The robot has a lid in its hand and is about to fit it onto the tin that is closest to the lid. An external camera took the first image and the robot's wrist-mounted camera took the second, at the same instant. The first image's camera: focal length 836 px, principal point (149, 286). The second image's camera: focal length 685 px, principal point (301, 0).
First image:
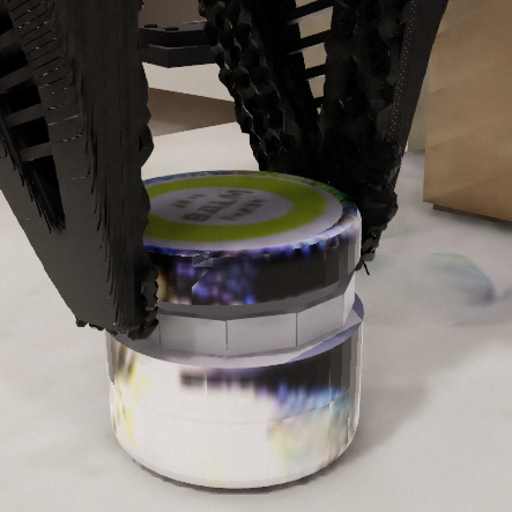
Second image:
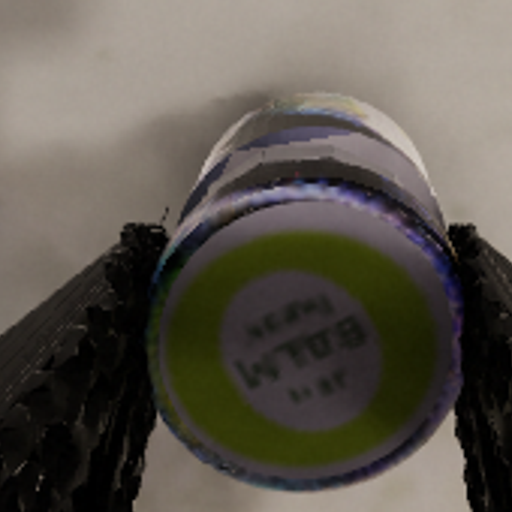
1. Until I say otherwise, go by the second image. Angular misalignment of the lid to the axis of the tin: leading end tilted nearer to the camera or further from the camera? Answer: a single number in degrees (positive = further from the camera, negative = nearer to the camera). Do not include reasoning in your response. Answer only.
1

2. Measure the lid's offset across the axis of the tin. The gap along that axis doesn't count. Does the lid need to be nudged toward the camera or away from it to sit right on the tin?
Toward it

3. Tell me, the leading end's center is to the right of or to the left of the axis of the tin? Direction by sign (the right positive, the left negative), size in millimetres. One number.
0

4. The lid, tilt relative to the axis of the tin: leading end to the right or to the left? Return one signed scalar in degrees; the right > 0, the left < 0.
0

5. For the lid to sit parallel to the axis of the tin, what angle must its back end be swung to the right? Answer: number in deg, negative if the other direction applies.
0
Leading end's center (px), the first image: (221, 250)
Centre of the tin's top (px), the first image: (230, 270)
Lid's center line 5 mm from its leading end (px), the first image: (220, 217)
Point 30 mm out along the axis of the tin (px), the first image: (226, 60)
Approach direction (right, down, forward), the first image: [0.06, 0.93, 0.37]
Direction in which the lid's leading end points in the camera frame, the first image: [0.05, 0.92, 0.38]
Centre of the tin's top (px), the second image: (307, 284)
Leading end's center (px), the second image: (305, 312)
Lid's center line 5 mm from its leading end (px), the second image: (304, 336)
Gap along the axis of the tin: 3 mm
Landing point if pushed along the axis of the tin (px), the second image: (305, 301)
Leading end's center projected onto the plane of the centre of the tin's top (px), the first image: (221, 266)
